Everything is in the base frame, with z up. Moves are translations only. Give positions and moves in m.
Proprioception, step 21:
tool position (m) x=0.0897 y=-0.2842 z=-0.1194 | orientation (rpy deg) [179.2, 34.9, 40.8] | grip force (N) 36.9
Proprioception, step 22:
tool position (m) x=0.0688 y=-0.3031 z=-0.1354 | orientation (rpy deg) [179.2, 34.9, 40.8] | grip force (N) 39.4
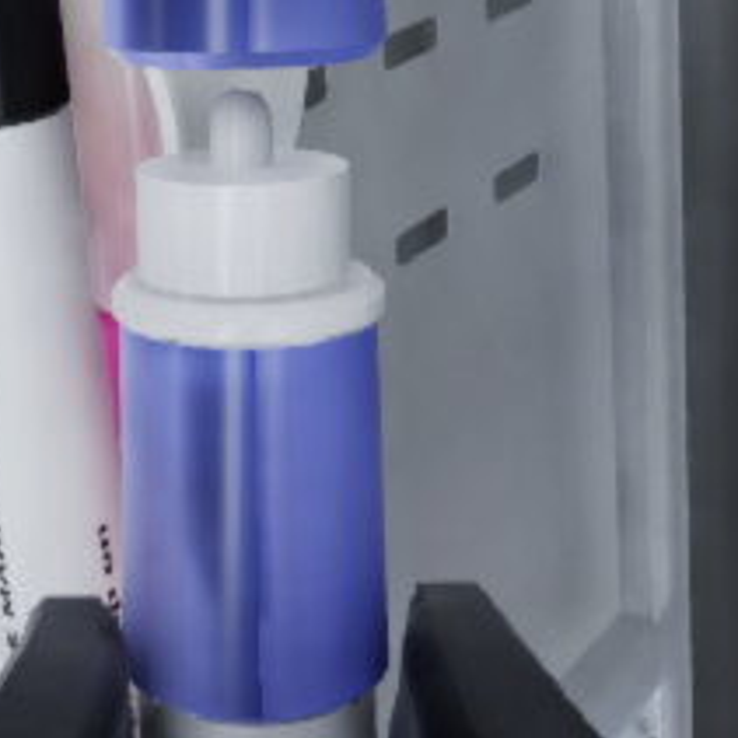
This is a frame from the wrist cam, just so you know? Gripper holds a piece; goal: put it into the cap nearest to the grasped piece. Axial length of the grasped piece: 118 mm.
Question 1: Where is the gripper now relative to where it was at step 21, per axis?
x=-0.0209 y=-0.0189 z=-0.0160
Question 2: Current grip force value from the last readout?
39.4 N
